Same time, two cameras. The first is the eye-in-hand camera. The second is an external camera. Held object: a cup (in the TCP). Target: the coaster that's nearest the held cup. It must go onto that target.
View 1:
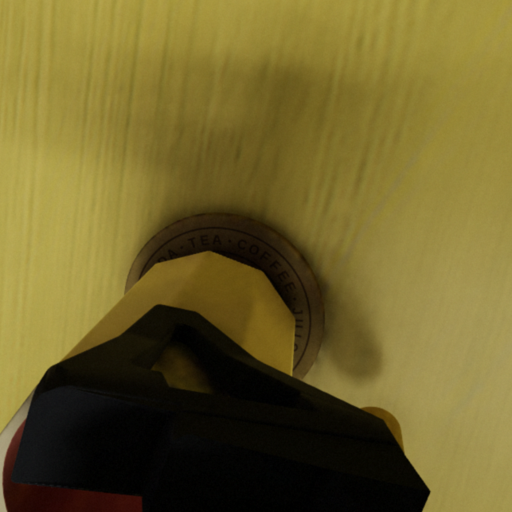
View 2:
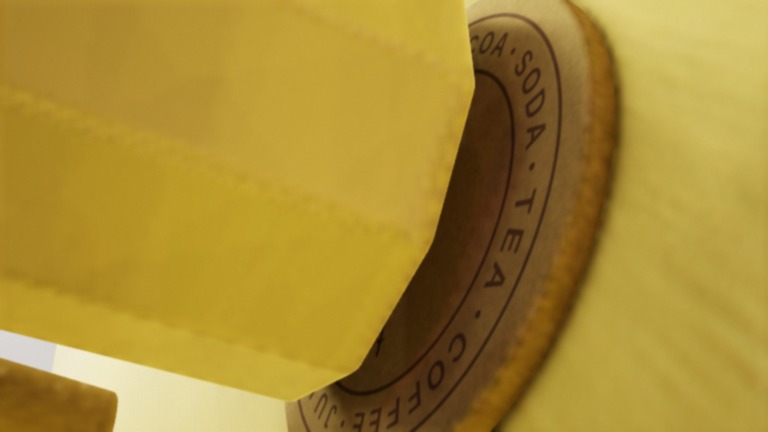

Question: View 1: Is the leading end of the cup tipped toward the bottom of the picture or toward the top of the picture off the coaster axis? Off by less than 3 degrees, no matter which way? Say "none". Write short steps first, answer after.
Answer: Leading end at (208, 334)
50 mm back along its center line: (181, 396)
If it were straight, that would be at (172, 391)
The difference has a component of 3.9 px toward the bottom of the picture
At about 2.49 px/mm, that's 3.9 / 2.49 = 1.6 mm
Its tail end leans asin(1.6 / 50) = 2° that way, so its leading end points toward the top of the picture
Answer: none

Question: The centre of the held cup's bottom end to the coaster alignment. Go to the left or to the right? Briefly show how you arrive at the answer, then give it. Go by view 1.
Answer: Leading end at (208, 334), coaster at (219, 315)
Gap along the axis ≈ 8.7 mm
Pushed straight on, it lands at (213, 326)
Its miss has a component of 6.2 px to the left
Scale that way ≈ 2.06 px/mm
Offset = 6.2 / 2.06 = 3.0 mm
Answer: right

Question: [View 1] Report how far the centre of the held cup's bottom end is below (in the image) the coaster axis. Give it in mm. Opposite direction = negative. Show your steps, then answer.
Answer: Leading end at (208, 334), coaster at (219, 315)
Gap along the axis ≈ 8.7 mm
Pushed straight on, it lands at (213, 326)
Its miss has a component of 11.6 px toward the bottom of the picture
Scale that way ≈ 1.99 px/mm
Offset = 11.6 / 1.99 = 5.8 mm
Answer: 5.8

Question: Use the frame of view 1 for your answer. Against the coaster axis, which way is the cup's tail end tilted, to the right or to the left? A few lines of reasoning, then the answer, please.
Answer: Leading end at (208, 334)
50 mm back along its center line: (181, 396)
If it were straight, that would be at (172, 391)
The difference has a component of 8.5 px to the right
At about 2.62 px/mm, that's 8.5 / 2.62 = 3.2 mm
Its tail end leans asin(3.2 / 50) = 4° that way, so its leading end points to the left
Answer: right
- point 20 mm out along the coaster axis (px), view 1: (208, 333)
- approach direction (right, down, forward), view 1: [0.21, -0.20, 0.96]
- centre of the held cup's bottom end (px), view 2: (362, 188)
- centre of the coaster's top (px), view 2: (405, 227)
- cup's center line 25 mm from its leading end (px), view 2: (235, 141)
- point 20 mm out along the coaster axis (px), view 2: (309, 185)
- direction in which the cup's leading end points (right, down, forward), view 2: [0.88, 0.32, 0.35]
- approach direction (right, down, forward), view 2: [0.85, 0.37, 0.38]
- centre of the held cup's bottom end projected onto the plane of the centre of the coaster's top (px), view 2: (402, 206)

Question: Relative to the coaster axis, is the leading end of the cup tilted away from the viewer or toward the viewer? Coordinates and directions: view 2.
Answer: toward

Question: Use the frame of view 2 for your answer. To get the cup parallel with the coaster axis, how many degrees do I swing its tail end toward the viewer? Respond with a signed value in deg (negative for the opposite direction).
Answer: 2
